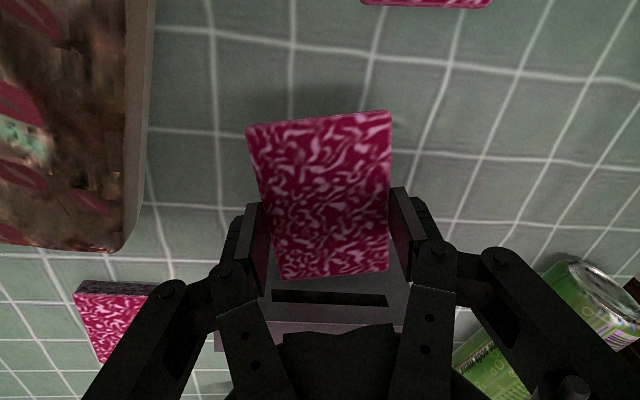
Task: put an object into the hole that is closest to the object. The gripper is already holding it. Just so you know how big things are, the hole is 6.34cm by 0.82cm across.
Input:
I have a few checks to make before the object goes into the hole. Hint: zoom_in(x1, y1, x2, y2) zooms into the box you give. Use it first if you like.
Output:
zoom_in(170, 80, 480, 390)
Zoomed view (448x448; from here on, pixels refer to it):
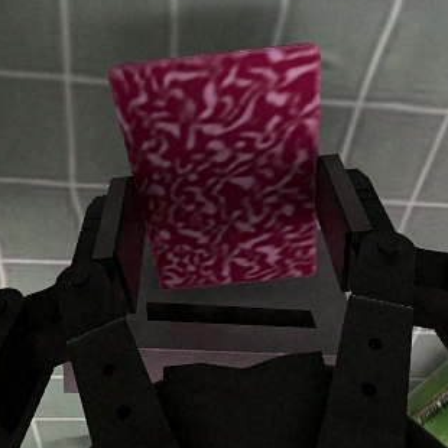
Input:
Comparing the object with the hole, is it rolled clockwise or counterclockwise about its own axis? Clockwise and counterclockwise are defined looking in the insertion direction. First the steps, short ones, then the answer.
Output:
Across its leading end, its midline runs from (162, 290) to (311, 275)
Matched to the hole, that would run from (162, 292) to (311, 274)
So it's rolled about 2° clockwise
Answer: Clockwise
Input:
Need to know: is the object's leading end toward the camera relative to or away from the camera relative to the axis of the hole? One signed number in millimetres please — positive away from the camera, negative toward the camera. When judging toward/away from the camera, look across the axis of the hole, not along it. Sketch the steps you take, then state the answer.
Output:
Leading end at (236, 283), hole at (232, 315)
Gap along the axis ≈ 10.3 mm
Pushed straight in, it lands at (231, 301)
Its miss has a component of 13.2 px away from the camera
Scale that way ≈ 2.1 px/mm
Offset = 13.2 / 2.1 = 6.3 mm
Answer: 6.3
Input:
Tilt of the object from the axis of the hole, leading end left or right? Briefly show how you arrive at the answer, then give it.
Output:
Leading end at (236, 283)
50 mm back along its center line: (224, 172)
If it were straight, that would be at (266, 174)
The difference has a component of 40.5 px left
At about 3.23 px/mm, that's 40.5 / 3.23 = 12.5 mm
Its back end leans asin(12.5 / 50) = 14° that way, so its leading end points right
Answer: Right
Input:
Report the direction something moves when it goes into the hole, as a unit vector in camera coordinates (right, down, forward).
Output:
[-0.16, 0.80, 0.57]
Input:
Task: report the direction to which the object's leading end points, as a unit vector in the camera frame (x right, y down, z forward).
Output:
[0.10, 0.81, 0.57]
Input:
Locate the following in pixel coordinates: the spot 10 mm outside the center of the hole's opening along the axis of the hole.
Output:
(237, 297)
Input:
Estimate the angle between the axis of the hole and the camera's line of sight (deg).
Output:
40°
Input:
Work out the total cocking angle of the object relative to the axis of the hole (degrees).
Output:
15°
